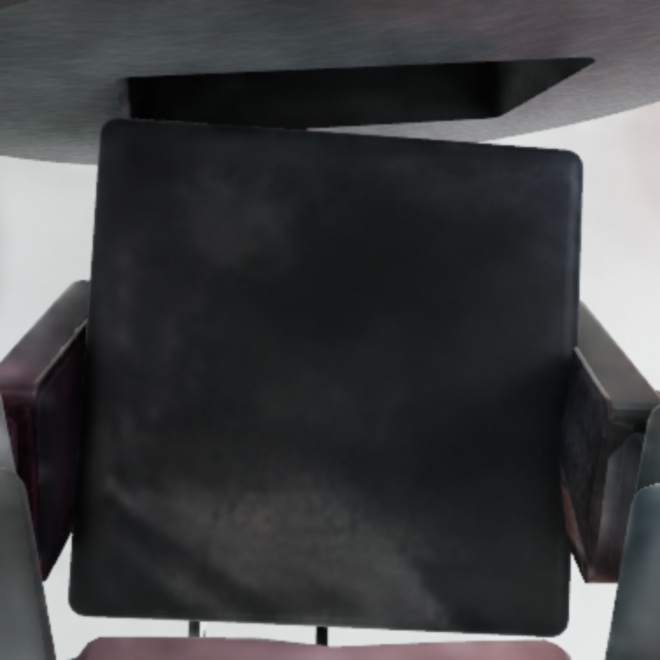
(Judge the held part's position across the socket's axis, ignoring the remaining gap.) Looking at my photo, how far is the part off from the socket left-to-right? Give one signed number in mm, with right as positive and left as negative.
-0.8 mm
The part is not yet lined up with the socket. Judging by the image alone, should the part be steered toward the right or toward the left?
Toward the right
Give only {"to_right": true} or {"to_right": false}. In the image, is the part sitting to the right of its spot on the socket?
{"to_right": false}
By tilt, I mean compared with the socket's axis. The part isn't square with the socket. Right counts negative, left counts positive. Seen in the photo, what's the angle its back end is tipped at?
9°
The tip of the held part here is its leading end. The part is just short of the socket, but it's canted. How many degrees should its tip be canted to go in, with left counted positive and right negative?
+9°
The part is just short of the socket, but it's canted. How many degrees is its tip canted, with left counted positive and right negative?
-9°
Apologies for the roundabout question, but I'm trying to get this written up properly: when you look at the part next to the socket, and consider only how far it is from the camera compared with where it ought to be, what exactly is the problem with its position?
It's too close to the camera
